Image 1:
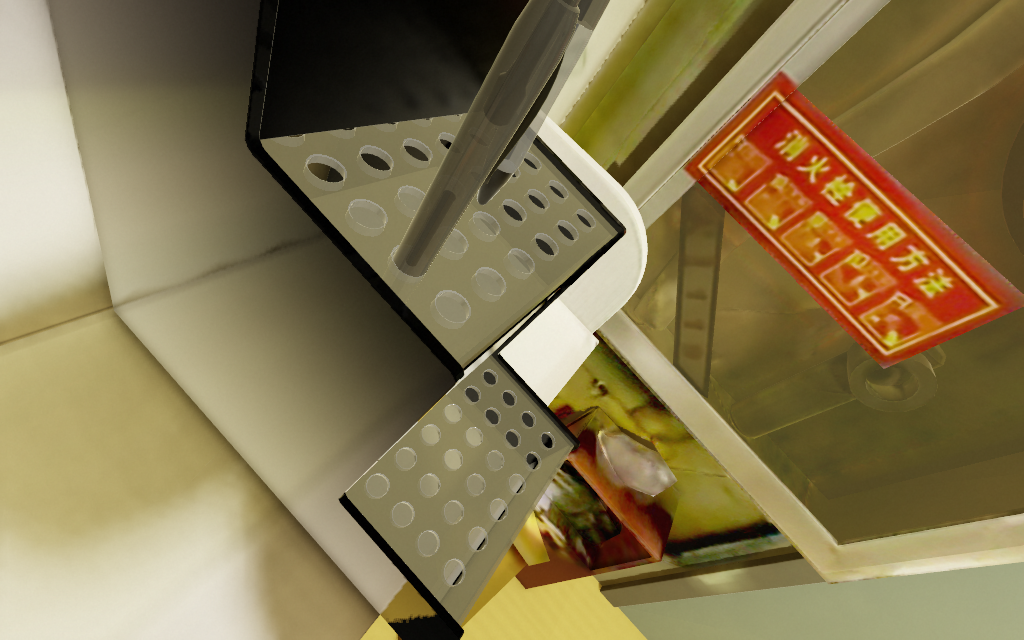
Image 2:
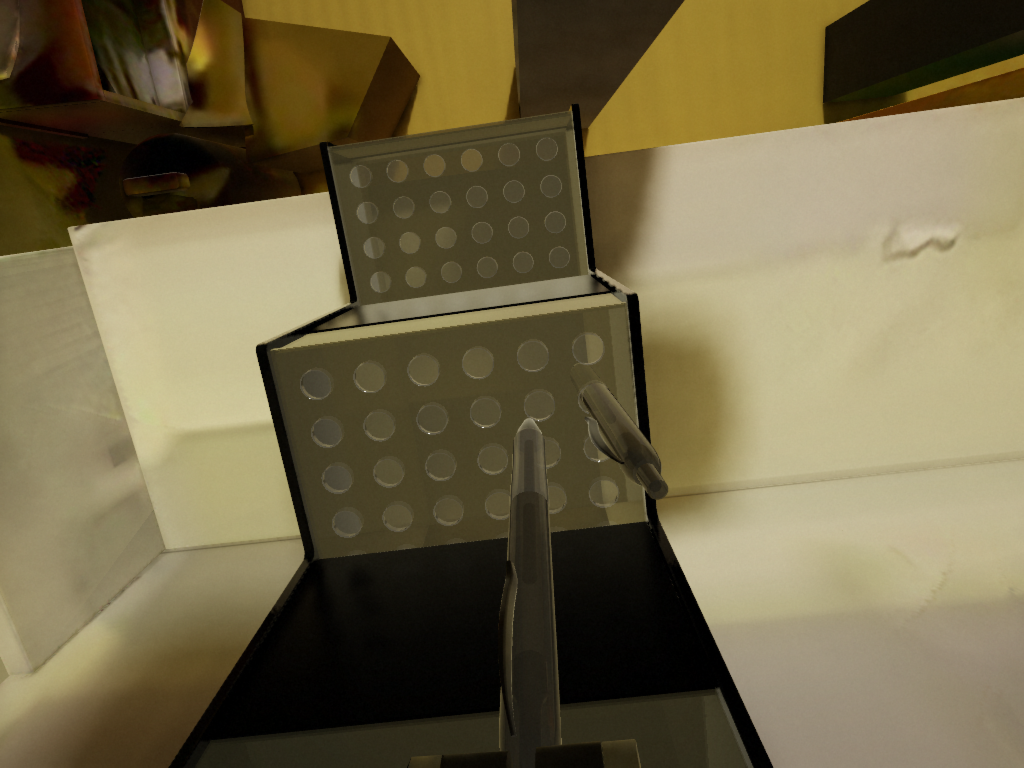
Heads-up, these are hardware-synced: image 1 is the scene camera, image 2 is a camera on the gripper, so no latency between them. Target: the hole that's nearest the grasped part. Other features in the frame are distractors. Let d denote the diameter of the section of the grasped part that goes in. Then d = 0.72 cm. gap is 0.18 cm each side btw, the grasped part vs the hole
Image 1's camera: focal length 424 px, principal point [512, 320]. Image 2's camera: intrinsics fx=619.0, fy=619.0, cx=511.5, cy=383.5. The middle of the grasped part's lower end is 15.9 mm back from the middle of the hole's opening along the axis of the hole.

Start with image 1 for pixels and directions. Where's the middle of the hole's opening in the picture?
[452, 239]
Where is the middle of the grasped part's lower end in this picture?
[480, 202]
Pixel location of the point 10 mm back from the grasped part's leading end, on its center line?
[494, 176]
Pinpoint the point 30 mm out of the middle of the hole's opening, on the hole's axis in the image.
[495, 171]
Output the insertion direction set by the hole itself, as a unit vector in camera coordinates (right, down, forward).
[-0.51, 0.54, 0.67]
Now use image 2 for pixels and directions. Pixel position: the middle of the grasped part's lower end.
[529, 421]
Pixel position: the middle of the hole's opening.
[539, 406]
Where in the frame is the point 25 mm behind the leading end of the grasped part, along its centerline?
[529, 455]
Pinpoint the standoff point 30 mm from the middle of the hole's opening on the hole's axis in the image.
[541, 433]
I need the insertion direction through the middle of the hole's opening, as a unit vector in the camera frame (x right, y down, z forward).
[0.02, -0.27, 0.96]
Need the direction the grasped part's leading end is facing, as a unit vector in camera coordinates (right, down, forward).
[0.02, -0.36, 0.93]
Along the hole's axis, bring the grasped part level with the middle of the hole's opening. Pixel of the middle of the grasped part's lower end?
[528, 408]
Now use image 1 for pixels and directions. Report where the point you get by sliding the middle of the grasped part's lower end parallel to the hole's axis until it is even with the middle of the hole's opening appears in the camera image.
[459, 236]
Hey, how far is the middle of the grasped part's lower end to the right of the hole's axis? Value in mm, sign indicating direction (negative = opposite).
1
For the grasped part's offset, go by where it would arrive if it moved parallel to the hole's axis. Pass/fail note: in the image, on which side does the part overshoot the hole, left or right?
Right
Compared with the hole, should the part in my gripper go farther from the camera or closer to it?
It should go closer to the camera.
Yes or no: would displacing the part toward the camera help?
Yes
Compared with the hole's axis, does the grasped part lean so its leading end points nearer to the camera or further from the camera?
nearer
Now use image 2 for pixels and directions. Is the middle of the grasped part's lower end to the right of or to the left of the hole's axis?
left
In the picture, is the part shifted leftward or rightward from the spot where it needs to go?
It's shifted leftward.
